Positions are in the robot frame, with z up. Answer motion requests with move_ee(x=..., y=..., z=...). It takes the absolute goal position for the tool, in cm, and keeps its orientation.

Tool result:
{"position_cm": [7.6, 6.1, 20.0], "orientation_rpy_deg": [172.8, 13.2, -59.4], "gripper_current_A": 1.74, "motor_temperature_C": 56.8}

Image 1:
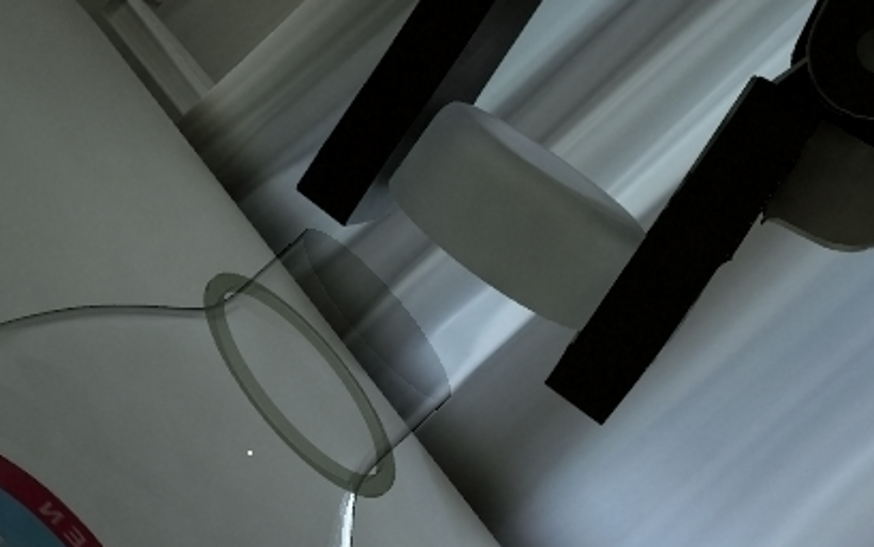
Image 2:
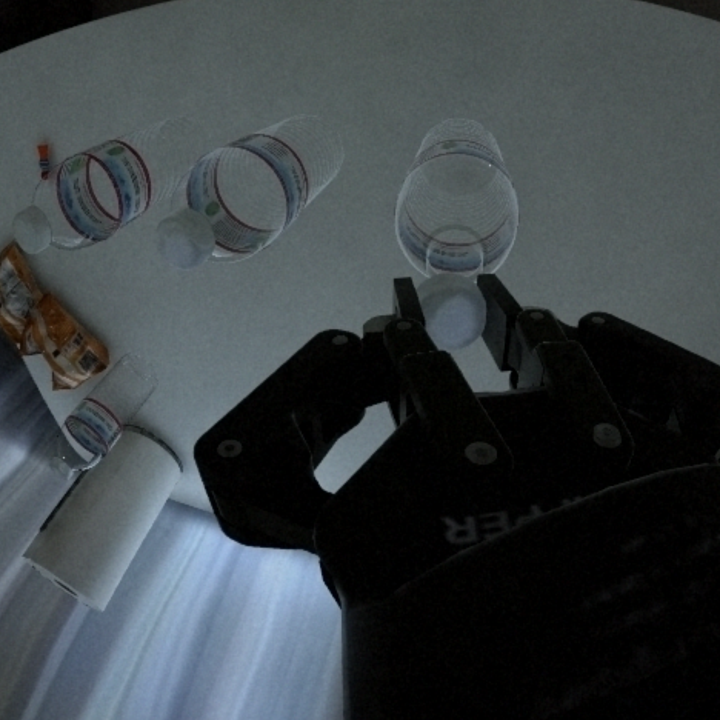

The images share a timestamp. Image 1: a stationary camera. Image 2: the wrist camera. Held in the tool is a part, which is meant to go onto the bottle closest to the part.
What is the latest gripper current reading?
1.74 A
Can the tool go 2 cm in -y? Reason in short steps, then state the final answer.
Now at [7.6, 6.1, 20.0]
Move by [0.0, -2.0, 0.0]
x: 7.6 + 0.0 = 7.6
y: 6.1 - 2.0 = 4.1
z: 20.0 + 0.0 = 20.0
=> move_ee(x=7.6, y=4.1, z=20.0)
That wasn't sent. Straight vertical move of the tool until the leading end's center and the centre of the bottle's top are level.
move_ee(x=7.6, y=6.1, z=18.8)
